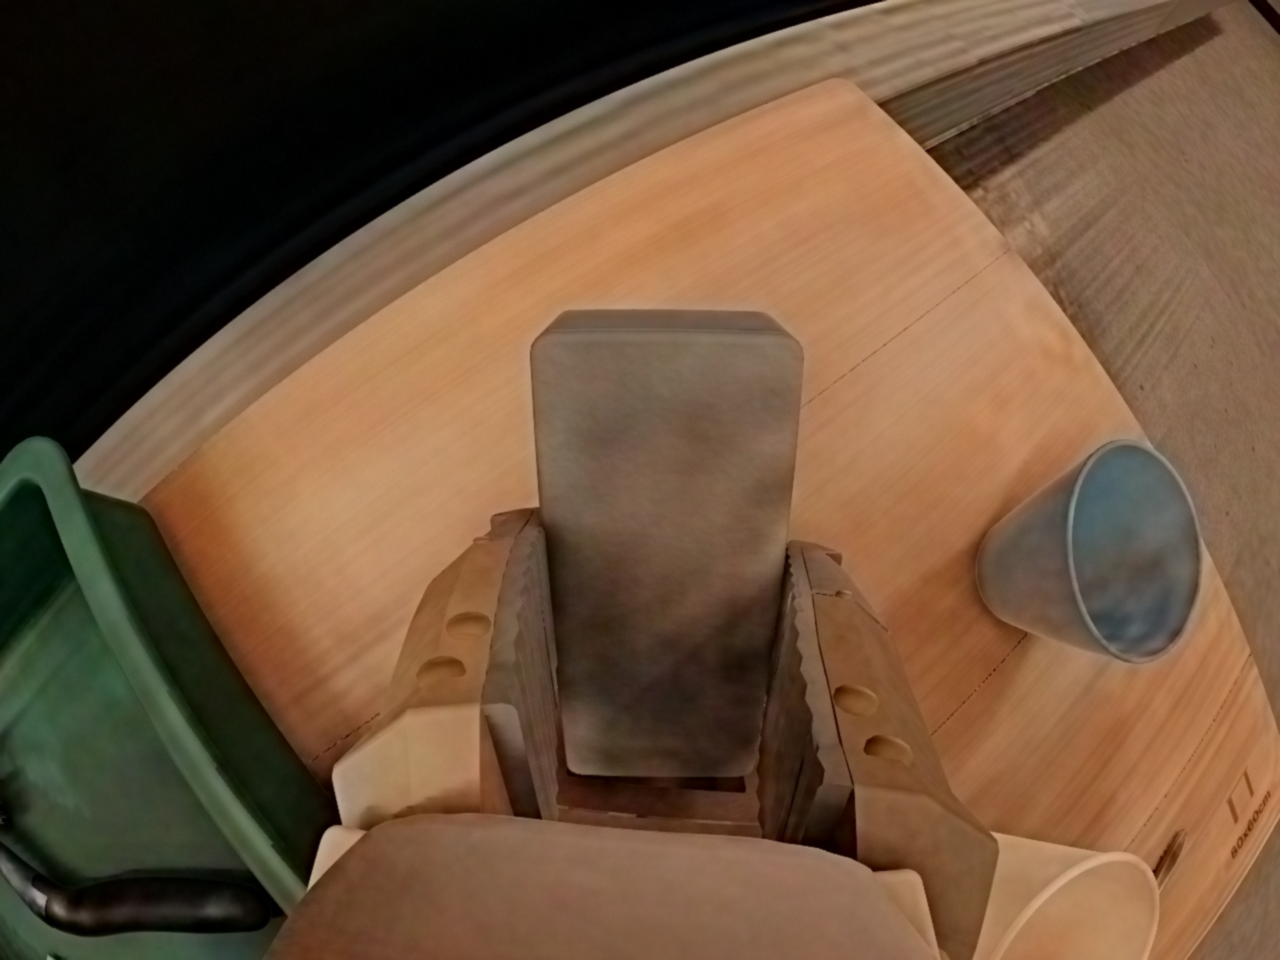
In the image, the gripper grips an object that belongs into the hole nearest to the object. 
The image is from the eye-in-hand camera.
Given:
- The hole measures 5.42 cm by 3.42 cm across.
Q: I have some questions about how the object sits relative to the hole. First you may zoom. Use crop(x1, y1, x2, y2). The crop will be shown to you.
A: crop(310, 180, 1030, 900)
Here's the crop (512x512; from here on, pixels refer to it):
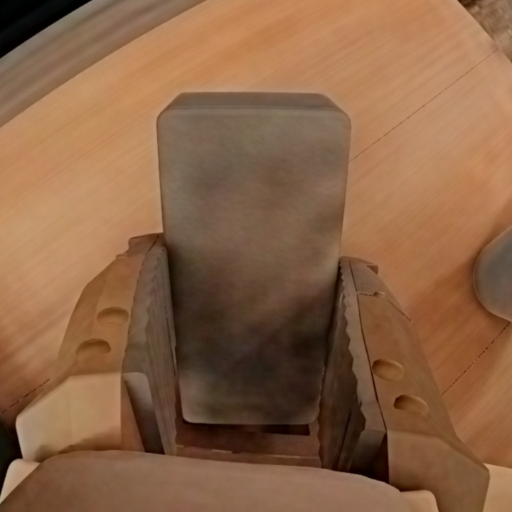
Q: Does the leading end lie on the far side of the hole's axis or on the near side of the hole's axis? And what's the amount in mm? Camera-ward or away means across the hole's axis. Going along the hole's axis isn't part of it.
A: Near side, 3.1 mm
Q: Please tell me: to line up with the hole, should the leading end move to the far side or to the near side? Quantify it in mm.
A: Far side, 3.1 mm
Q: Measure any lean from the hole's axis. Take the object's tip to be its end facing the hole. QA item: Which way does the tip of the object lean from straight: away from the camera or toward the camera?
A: The tip leans 8° away from the camera.
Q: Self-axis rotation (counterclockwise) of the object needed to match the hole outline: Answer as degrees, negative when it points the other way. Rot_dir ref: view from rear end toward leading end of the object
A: 1
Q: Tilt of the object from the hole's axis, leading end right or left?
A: Right
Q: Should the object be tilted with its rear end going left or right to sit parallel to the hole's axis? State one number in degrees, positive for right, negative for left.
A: 8
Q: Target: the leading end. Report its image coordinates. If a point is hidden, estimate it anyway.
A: (249, 396)
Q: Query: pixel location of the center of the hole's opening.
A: (246, 404)
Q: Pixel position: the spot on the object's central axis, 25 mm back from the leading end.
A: (250, 354)
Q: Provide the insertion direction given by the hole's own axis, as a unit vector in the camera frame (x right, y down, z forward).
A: [-0.15, 0.94, 0.30]
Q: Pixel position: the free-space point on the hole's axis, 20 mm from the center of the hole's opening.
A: (254, 370)
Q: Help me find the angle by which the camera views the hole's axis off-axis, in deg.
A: 49°
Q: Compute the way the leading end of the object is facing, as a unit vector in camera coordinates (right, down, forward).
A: [0.00, 0.92, 0.40]
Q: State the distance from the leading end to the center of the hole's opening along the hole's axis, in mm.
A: 7.4 mm
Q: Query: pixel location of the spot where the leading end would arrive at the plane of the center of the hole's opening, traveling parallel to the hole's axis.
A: (246, 409)
